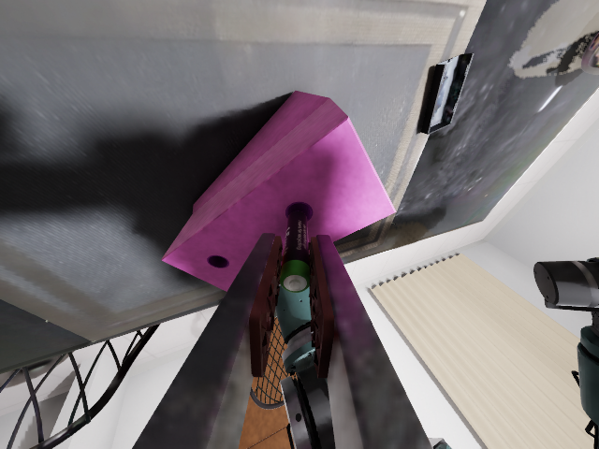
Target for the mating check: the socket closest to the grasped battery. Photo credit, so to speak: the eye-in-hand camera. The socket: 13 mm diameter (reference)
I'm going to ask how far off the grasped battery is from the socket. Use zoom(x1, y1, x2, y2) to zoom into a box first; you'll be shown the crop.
zoom(230, 190, 330, 290)
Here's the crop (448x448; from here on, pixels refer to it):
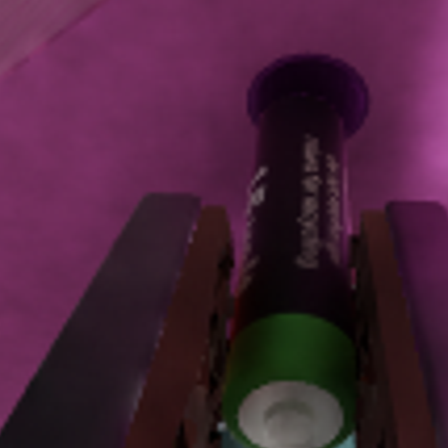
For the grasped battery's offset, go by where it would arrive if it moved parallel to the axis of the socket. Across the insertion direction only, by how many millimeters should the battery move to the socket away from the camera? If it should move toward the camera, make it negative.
-2 mm
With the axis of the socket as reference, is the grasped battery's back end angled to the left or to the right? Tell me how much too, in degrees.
left, 1°
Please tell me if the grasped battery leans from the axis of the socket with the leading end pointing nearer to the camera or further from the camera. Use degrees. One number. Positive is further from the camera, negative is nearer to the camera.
11
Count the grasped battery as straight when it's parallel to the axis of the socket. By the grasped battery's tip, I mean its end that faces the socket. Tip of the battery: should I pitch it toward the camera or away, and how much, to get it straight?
Toward, 11°
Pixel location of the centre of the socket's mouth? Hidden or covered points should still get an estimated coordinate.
(308, 104)
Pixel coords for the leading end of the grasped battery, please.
(300, 130)
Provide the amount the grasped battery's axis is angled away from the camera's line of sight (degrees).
29°
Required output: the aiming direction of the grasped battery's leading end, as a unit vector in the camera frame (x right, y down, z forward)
[0.01, -0.51, 0.86]
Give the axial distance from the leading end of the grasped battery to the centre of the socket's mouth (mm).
3 mm
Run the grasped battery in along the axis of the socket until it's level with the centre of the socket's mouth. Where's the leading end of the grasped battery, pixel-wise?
(300, 114)
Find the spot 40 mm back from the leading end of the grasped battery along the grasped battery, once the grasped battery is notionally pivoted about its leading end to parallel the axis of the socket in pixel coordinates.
(302, 443)
